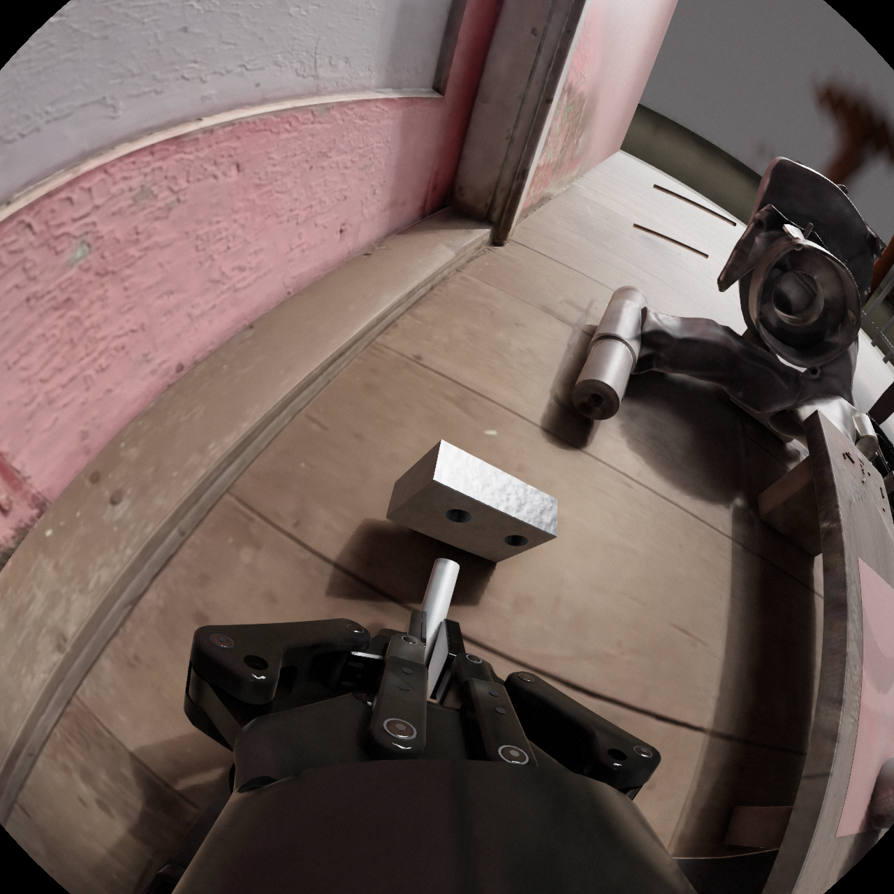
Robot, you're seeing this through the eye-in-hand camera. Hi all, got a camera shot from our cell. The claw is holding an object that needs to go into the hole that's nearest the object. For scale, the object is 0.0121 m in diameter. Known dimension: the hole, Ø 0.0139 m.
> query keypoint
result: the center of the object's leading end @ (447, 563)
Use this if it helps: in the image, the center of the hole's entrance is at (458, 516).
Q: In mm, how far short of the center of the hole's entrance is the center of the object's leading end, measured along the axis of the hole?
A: 27 mm
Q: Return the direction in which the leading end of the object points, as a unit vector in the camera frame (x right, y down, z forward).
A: [0.25, -0.76, 0.60]
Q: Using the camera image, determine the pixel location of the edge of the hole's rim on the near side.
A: (459, 509)
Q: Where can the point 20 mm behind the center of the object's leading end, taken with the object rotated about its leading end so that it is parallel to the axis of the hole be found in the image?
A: (441, 602)
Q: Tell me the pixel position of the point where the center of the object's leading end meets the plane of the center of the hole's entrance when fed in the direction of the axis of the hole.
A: (455, 515)
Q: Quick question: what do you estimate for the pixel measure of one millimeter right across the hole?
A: 2.0
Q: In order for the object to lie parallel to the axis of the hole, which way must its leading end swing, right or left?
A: Left
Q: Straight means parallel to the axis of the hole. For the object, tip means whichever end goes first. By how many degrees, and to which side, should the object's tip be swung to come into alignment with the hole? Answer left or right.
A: 6 degrees, left
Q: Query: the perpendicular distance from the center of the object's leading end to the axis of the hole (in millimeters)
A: 2
